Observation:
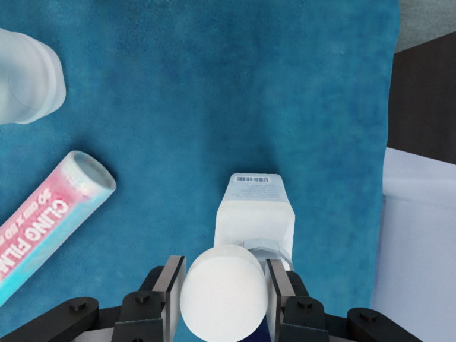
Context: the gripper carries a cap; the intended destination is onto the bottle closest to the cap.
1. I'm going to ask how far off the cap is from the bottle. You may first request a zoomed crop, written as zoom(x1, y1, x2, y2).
zoom(80, 102, 320, 342)
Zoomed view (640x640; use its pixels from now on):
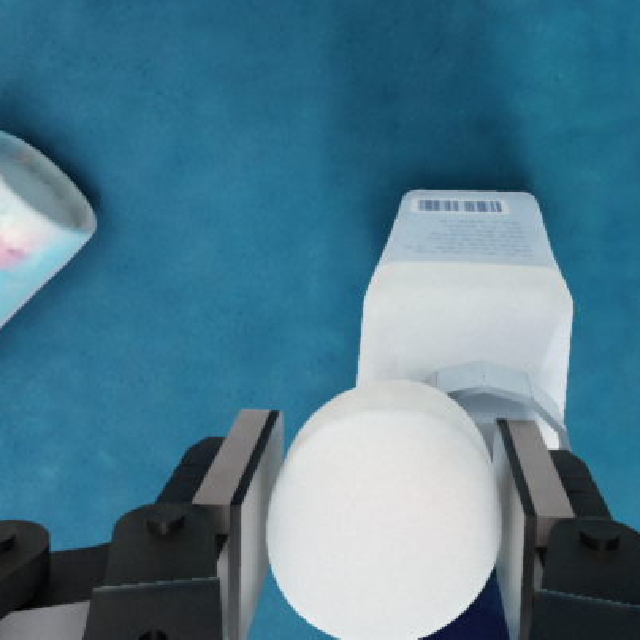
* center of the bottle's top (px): (480, 474)
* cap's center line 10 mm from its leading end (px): (385, 512)
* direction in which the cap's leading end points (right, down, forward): [0.02, -0.01, 1.00]
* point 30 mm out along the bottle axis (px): (492, 585)
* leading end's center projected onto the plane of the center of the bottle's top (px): (388, 469)
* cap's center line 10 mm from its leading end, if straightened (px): (383, 522)
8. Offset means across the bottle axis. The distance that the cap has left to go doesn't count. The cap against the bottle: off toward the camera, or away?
toward the camera
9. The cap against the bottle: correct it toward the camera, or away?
away
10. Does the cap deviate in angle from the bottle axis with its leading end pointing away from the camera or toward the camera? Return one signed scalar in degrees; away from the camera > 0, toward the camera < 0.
+10
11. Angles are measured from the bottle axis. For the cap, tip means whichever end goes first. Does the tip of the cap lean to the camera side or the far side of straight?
It leans to the far side, by 10°.
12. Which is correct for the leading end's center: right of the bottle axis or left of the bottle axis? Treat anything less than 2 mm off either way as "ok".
left
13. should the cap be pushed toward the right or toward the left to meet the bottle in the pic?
toward the right
